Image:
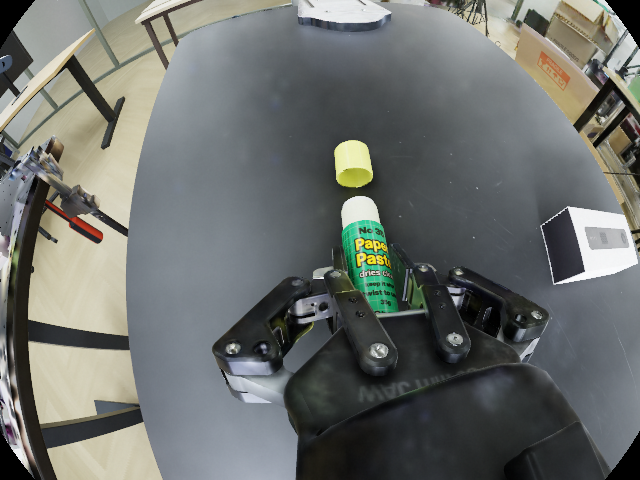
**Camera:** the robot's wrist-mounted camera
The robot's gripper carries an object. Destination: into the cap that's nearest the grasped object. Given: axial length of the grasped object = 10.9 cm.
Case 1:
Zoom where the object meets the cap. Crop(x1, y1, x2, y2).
crop(220, 70, 470, 320)
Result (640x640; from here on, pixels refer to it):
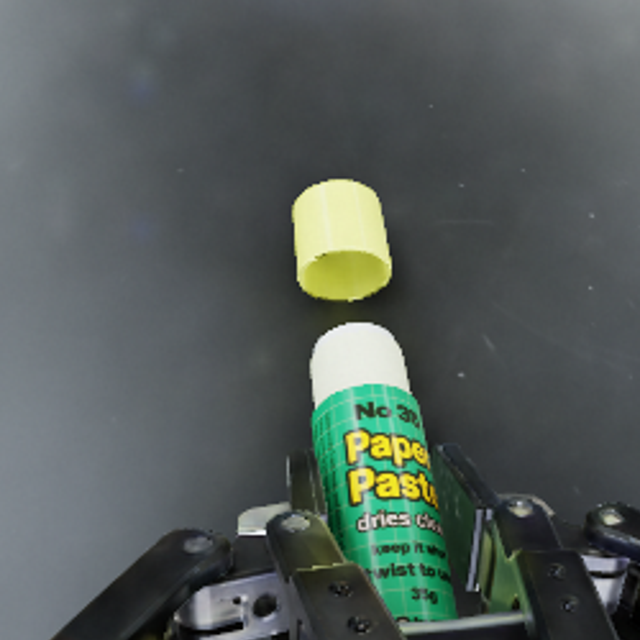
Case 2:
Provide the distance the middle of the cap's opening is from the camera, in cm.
21.4 cm
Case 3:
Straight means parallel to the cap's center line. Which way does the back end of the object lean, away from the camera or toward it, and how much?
Toward the camera, 13 degrees.
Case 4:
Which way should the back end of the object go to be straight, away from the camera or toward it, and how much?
Away from the camera, 13 degrees.
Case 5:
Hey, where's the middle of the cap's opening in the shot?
(345,276)
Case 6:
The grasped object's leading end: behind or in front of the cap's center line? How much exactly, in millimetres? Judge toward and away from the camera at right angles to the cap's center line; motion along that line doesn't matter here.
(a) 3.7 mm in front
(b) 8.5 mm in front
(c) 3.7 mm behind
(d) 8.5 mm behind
a
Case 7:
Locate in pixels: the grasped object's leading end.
(354,350)
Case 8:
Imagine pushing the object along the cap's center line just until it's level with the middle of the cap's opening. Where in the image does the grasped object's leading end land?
(344,269)
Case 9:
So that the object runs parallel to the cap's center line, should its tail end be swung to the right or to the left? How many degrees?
2 deg left
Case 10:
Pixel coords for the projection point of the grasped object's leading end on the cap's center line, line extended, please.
(354,356)
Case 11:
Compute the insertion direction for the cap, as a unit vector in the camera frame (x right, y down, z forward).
[-0.04, -0.93, 0.36]
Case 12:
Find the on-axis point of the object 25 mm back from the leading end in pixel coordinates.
(365,418)
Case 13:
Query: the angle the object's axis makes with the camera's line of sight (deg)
49
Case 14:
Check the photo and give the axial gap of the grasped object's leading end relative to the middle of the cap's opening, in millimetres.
29.4
